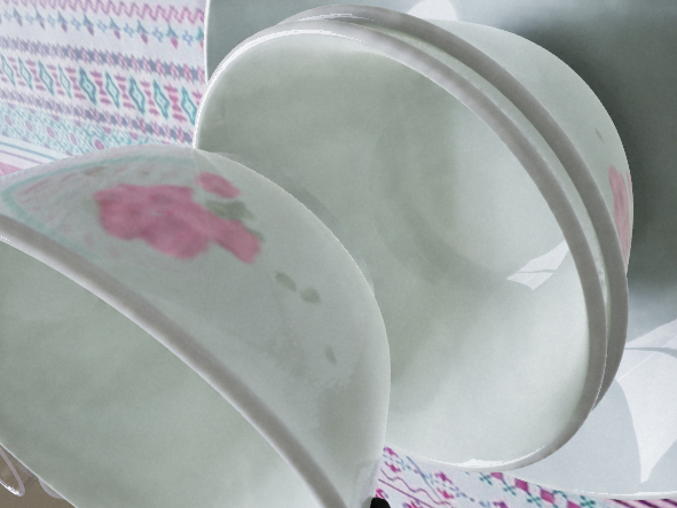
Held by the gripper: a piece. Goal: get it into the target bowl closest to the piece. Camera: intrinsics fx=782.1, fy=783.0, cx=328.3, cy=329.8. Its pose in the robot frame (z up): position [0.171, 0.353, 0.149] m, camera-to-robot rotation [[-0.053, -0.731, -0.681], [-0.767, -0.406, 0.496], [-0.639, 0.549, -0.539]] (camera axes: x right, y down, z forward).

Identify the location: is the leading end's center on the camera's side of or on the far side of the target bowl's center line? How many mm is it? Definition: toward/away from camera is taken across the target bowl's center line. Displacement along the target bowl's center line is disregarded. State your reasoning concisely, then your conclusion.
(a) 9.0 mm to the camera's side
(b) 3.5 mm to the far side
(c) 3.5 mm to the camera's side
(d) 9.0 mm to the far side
Leading end at (266, 258), target bowl at (364, 276)
Gap along the axis ≈ 11.3 mm
Pushed straight in, it lands at (300, 232)
Its miss has a component of 24.1 px away from the camera
Scale that way ≈ 2.68 px/mm
Offset = 24.1 / 2.68 = 9.0 mm
Answer: d
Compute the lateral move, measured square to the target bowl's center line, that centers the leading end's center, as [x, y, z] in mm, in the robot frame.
[-3.8, -18.0, 0.0]
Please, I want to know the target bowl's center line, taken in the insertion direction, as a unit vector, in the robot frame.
[0.00, 0.00, -1.00]
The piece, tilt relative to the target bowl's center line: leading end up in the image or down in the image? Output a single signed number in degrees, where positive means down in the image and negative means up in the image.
-11
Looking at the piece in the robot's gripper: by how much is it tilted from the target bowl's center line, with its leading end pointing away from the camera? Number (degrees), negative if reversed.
1
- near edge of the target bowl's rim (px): (522, 168)
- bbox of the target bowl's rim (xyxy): [198, 38, 585, 459]
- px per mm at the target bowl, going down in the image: 4.6
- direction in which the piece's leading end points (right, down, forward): [0.50, -0.68, 0.53]
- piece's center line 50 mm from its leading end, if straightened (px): (79, 394)
